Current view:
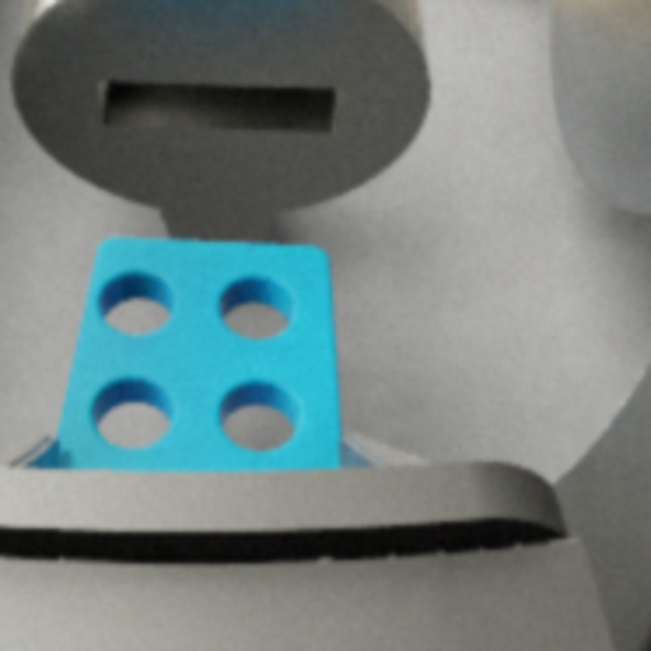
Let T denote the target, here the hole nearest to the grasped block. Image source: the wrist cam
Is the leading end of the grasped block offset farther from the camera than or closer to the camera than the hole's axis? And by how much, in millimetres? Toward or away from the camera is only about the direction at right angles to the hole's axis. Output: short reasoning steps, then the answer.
Leading end at (211, 253), hole at (220, 107)
Gap along the axis ≈ 29.5 mm
Pushed straight in, it lands at (218, 116)
Its miss has a component of 8.7 px farther from the camera
Scale that way ≈ 3.25 px/mm
Offset = 8.7 / 3.25 = 2.7 mm
Final answer: 2.7 mm farther

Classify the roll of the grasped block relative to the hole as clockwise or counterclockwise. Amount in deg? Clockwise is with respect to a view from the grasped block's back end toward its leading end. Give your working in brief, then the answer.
Across its leading end, its midline runs from (103, 248) to (320, 255)
Matched to the hole, that would run from (103, 249) to (320, 255)
So it's rolled about 0°
Final answer: 0 deg

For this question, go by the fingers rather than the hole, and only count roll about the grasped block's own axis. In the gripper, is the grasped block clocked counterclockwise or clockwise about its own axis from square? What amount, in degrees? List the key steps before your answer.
Across its leading end, its midline runs from (103, 248) to (320, 255)
Square in the fingers, that would run from (103, 249) to (320, 255)
So it's rolled about 0°
Final answer: 0 deg

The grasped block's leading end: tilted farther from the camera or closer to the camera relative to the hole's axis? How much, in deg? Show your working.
Leading end at (211, 253)
30 mm back along its center line: (204, 408)
If it were straight, that would be at (203, 415)
The difference has a component of 6.3 px closer to the camera
At about 2.3 px/mm, that's 6.3 / 2.3 = 2.7 mm
Its back end leans asin(2.7 / 30) = 5° that way, so its leading end points farther from the camera
Final answer: 5 deg farther
